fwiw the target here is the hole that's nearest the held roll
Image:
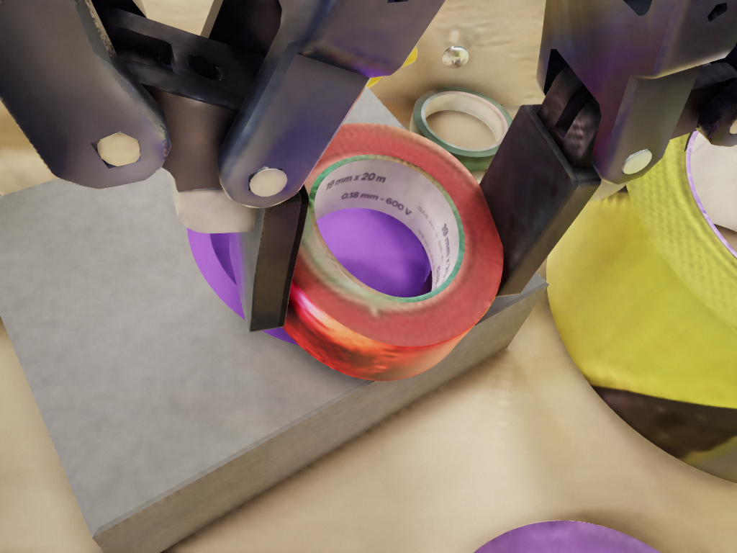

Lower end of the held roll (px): (367, 269)
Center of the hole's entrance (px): (324, 227)
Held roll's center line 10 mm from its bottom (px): (380, 246)
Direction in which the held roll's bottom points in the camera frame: [-0.26, 0.46, 0.85]
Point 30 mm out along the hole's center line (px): (337, 133)
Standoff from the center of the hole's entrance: 5.3 mm
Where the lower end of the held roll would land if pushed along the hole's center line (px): (364, 282)
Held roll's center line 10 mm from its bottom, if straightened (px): (374, 241)
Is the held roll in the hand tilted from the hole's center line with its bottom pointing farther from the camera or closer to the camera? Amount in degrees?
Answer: 6° farther
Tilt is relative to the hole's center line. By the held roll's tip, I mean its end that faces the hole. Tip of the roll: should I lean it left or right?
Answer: Right.
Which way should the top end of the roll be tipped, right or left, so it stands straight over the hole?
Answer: It should be tipped left.
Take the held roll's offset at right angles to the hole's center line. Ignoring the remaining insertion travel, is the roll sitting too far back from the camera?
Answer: No.
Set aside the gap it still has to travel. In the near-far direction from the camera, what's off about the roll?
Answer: It's too near the camera.
